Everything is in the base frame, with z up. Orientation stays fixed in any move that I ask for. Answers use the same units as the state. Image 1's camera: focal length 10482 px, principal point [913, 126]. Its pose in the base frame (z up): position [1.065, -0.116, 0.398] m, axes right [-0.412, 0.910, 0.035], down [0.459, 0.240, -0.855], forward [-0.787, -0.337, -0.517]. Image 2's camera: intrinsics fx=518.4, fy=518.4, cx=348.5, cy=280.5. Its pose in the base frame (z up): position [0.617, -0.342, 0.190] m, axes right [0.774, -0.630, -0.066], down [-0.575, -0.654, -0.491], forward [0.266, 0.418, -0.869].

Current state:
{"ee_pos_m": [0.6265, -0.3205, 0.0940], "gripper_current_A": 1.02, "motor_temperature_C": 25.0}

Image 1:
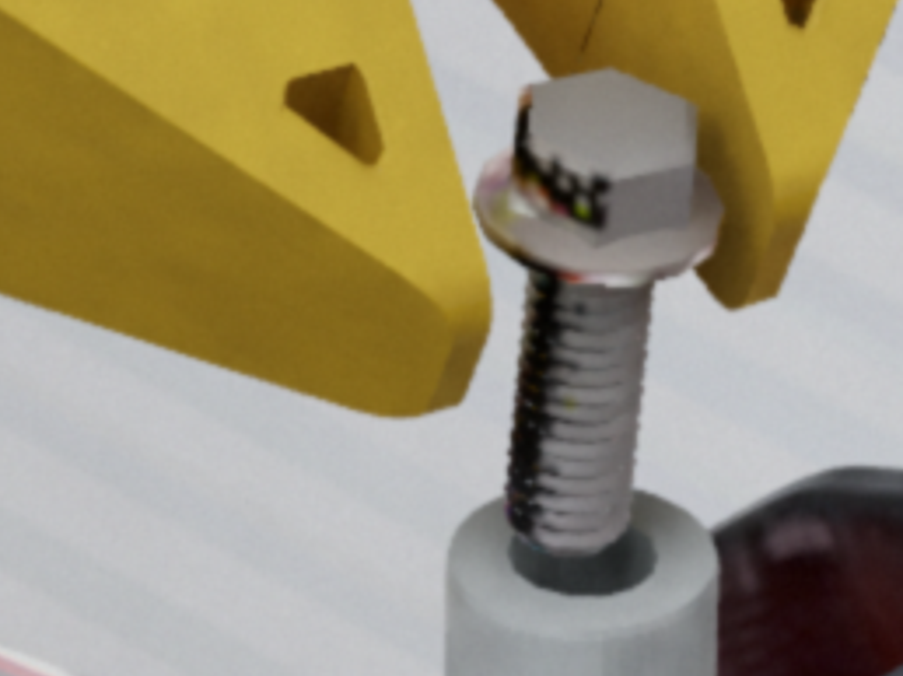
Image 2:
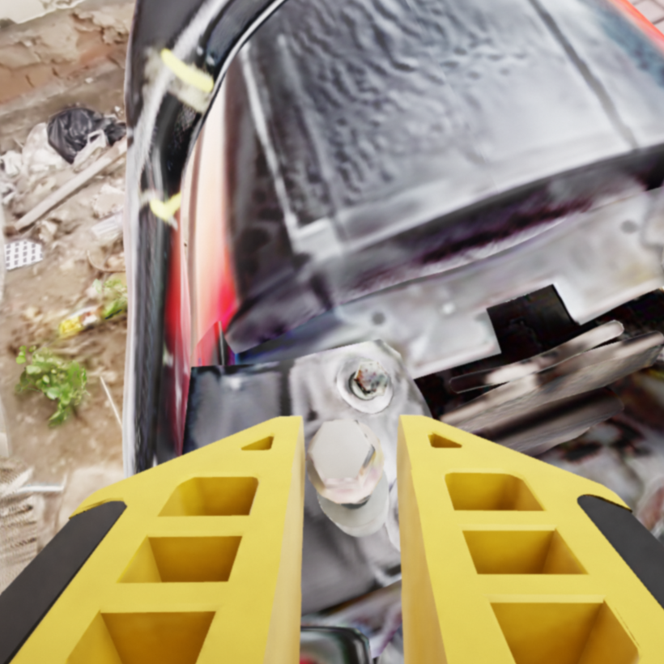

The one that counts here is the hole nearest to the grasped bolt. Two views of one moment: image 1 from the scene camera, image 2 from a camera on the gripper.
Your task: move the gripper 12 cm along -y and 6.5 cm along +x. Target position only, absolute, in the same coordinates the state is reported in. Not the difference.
[0.6915, -0.4405, 0.0940]
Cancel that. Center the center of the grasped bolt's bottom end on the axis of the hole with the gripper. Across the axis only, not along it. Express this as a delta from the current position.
[-0.0008, 0.0008, 0.0000]
